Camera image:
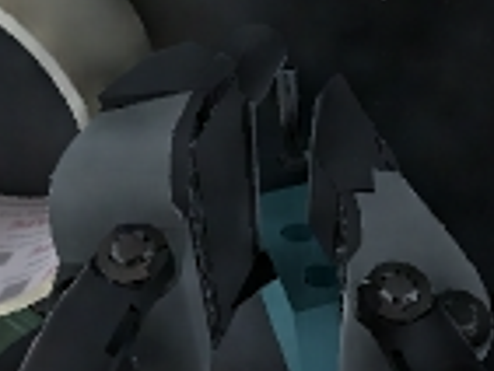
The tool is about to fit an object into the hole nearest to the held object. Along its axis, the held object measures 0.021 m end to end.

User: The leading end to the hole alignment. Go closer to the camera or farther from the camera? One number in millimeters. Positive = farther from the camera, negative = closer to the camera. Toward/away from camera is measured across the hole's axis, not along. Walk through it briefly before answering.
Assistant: Leading end at (296, 163), hole at (320, 275)
Gap along the axis ≈ 29.3 mm
Pushed straight in, it lands at (310, 275)
Its miss has a component of 1.6 px farther from the camera
Scale that way ≈ 2.76 px/mm
Offset = 1.6 / 2.76 = 0.6 mm
Answer: -0.6
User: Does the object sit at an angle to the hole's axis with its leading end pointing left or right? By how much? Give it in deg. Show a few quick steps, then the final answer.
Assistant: Leading end at (296, 163)
20 mm back along its center line: (286, 73)
If it were straight, that would be at (284, 75)
The difference has a component of 2.2 px right
At about 5.02 px/mm, that's 2.2 / 5.02 = 0.4 mm
Its back end leans asin(0.4 / 20) = 1° that way, so its leading end points left
Answer: 1° left
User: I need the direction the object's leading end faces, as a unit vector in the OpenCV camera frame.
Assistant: [0.11, 0.93, 0.34]
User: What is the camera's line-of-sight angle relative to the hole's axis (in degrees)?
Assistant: 52
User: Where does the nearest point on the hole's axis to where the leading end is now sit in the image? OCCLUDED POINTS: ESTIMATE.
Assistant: (307, 163)
